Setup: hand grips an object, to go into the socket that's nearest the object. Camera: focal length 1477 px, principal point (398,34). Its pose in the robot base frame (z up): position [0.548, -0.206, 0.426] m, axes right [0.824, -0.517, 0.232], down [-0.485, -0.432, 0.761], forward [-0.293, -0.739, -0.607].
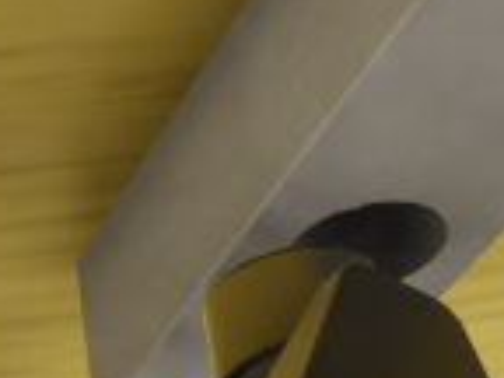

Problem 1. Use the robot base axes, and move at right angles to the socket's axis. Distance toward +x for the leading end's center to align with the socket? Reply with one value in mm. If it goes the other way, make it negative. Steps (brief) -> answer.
Move to the right ≈ 7.2 mm, along [0.89, -0.46, 0.00]
Move further from the camera ≈ 10.6 mm, along [-0.46, -0.89, 0.00]
x: 7.2 × 0.89 + 10.6 × -0.46 = 1.5 mm
So: +1.5

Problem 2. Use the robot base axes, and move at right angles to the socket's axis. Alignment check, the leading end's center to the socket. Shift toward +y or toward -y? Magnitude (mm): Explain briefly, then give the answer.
Move to the right ≈ 7.2 mm, along [0.89, -0.46, 0.00]
Move further from the camera ≈ 10.6 mm, along [-0.46, -0.89, 0.00]
y: 7.2 × -0.46 + 10.6 × -0.89 = -12.7 mm
So: -y, 12.7 mm

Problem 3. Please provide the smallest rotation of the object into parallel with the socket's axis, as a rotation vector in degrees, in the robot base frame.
[0, -1, 0]

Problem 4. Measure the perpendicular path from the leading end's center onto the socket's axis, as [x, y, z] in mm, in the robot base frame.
[1.5, -12.8, 0.0]

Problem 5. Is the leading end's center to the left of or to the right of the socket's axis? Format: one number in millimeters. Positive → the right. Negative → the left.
-7.2

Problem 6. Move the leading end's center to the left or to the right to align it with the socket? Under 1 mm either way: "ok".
Right

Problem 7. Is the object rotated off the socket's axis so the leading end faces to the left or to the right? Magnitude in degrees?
Left, 1°

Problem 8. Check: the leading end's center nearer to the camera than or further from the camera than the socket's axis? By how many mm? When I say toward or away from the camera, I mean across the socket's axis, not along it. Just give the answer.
Nearer, 10.6 mm

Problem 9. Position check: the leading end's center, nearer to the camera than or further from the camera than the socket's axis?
Nearer

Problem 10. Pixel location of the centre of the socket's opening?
(366,249)

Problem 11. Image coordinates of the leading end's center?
(289,290)

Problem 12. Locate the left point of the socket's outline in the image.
(284,269)

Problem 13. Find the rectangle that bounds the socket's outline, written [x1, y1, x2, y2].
[283, 201, 447, 293]
